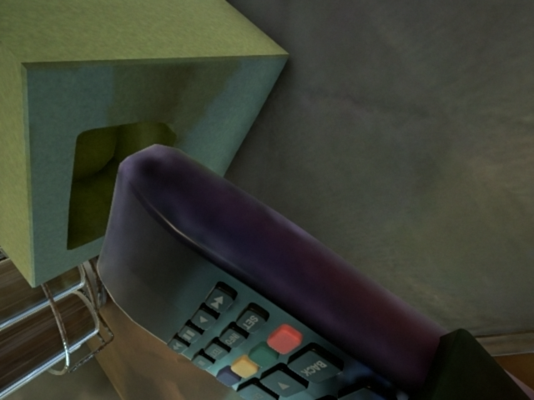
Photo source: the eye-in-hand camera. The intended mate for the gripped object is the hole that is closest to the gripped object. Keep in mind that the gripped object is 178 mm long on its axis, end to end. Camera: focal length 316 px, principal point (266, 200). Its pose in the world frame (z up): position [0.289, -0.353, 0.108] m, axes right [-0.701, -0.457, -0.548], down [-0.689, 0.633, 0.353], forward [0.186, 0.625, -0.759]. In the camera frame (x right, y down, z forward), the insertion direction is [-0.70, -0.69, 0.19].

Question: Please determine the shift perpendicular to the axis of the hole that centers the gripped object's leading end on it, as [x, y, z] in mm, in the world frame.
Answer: [0.0, 1.2, -4.9]

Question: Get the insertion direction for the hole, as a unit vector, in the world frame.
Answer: [1.00, 0.00, 0.00]

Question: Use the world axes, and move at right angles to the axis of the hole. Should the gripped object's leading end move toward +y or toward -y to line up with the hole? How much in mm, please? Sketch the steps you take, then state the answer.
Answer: Move to the right ≈ 3.5 mm, along [0.00, -0.53, -0.85]
Move away from the viewer ≈ 3.6 mm, along [0.00, 0.85, -0.53]
y: 3.5 × -0.53 + 3.6 × 0.85 = 1.2 mm
Final answer: +y, 1.2 mm

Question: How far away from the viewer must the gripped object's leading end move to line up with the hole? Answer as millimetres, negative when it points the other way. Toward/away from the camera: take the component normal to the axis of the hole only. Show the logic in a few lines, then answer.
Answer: Leading end at (121, 205), hole at (122, 185)
Gap along the axis ≈ 6.4 mm
Pushed straight in, it lands at (106, 188)
Its miss has a component of 7.3 px toward the viewer
Scale that way ≈ 2.0 px/mm
Offset = 7.3 / 2.0 = 3.6 mm
Final answer: +3.6

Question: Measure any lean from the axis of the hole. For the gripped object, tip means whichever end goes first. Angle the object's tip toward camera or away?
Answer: away

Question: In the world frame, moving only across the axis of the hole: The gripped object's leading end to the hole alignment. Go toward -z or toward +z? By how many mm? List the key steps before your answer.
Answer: Move to the right ≈ 3.5 mm, along [0.00, -0.53, -0.85]
Move away from the viewer ≈ 3.6 mm, along [0.00, 0.85, -0.53]
z: 3.5 × -0.85 + 3.6 × -0.53 = -4.9 mm
Final answer: -z, 4.9 mm

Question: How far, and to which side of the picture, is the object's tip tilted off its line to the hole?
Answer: 13° to the left

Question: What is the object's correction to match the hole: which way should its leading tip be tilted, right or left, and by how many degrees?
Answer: Right, 13 degrees

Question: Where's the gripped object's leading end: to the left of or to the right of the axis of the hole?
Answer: left

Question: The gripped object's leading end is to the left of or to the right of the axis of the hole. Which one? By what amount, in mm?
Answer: left, 3.5 mm

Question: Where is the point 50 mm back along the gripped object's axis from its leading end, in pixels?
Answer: (283, 317)

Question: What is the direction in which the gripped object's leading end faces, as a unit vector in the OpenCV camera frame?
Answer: [-0.82, -0.58, -0.04]

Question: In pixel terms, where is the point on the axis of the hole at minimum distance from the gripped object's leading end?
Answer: (137, 202)
